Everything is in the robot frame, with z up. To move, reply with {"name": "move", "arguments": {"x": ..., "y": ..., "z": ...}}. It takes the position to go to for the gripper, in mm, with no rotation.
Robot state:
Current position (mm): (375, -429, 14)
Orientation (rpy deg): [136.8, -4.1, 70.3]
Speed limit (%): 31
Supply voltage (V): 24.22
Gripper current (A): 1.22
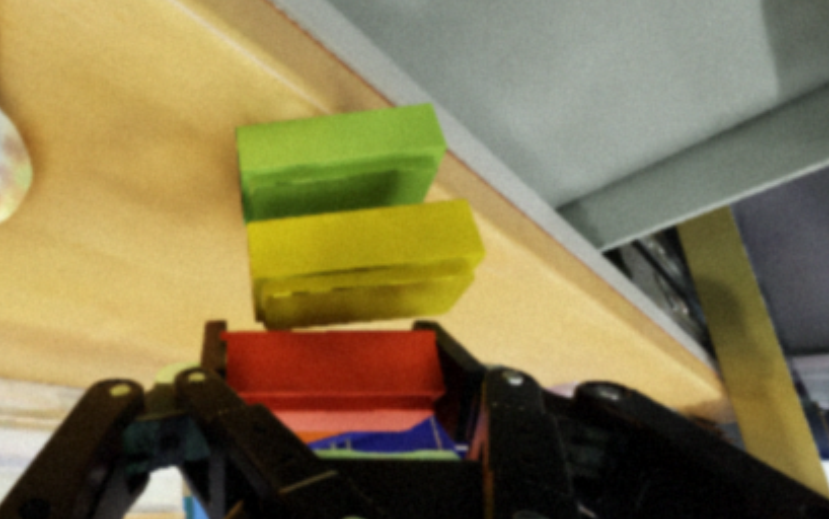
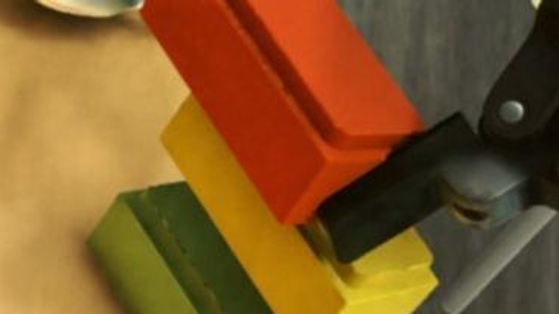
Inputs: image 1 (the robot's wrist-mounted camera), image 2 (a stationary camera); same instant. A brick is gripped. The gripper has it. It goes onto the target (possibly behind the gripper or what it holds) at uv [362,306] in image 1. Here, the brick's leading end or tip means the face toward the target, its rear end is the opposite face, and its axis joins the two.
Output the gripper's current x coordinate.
375 mm
